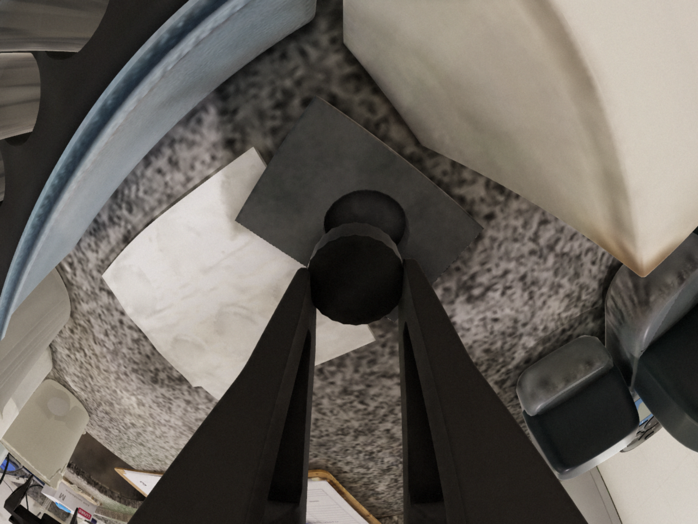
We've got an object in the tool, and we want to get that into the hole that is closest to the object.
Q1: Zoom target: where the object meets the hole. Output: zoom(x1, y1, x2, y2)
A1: zoom(290, 170, 460, 340)
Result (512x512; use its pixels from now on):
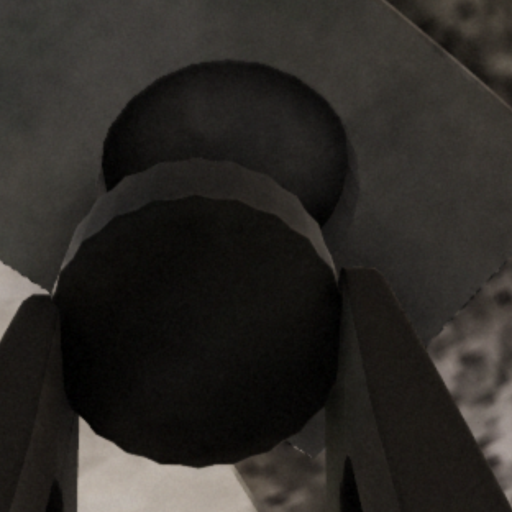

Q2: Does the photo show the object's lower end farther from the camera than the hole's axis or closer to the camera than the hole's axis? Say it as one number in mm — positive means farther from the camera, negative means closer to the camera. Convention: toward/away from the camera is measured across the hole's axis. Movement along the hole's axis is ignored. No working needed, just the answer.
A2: 5.3

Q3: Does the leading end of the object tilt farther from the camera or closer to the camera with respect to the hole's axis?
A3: Farther

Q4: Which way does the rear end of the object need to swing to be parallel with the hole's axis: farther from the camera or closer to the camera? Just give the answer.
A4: Farther

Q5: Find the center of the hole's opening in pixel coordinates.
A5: [228, 189]

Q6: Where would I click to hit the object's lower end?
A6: [198, 284]

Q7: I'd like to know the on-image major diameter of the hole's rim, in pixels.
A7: 265 px

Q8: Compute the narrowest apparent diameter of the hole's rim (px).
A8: 245 px

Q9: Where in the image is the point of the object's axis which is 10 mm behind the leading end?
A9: [198, 330]

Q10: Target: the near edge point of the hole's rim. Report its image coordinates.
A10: [221, 59]

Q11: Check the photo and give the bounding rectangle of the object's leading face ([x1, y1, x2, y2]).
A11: [64, 154, 332, 400]

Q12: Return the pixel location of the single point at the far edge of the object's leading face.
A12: [205, 400]

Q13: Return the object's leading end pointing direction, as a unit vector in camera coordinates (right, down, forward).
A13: [0.02, -0.39, 0.92]

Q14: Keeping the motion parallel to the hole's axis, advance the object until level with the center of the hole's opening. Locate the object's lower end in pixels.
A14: [197, 237]

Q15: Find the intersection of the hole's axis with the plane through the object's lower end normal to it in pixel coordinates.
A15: [232, 231]

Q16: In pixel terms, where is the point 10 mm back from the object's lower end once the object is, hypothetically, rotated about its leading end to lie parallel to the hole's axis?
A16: [199, 337]
